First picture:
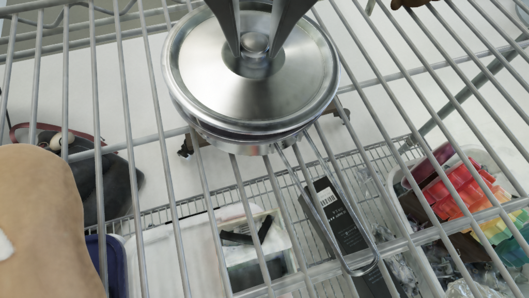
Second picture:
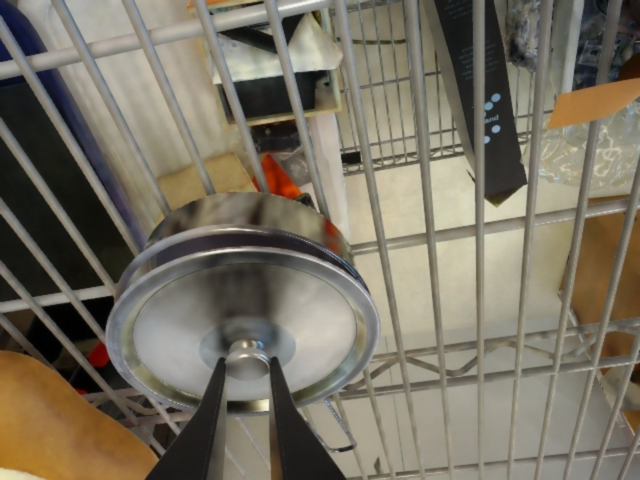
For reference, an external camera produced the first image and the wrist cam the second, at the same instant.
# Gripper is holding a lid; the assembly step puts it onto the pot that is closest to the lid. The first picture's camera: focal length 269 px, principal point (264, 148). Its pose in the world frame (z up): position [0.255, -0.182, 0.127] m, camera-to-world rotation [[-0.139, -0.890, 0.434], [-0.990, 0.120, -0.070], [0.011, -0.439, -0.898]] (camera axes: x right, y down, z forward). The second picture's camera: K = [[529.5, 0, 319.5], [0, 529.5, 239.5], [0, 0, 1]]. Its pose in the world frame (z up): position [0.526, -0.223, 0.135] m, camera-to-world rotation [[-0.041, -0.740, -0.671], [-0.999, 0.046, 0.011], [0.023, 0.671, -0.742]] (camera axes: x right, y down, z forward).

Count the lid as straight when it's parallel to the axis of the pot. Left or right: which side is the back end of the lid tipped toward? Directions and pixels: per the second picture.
Right
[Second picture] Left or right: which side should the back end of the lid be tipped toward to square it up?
Left
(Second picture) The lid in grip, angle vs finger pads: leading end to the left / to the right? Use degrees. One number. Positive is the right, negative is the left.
-1.5
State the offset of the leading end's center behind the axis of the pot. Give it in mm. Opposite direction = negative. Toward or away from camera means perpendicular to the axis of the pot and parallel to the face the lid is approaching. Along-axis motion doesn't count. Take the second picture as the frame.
-0.4
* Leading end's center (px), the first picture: (253, 60)
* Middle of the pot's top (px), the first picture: (251, 69)
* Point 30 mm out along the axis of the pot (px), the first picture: (249, 26)
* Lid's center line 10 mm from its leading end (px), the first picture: (254, 46)
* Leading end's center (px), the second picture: (247, 339)
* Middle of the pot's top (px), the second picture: (246, 325)
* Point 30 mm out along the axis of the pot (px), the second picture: (239, 394)
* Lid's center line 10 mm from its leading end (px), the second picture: (248, 361)
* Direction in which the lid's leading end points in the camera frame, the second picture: [-0.11, -0.67, 0.74]
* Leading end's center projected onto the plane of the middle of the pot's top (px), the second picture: (249, 324)
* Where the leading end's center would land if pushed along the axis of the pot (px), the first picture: (253, 69)
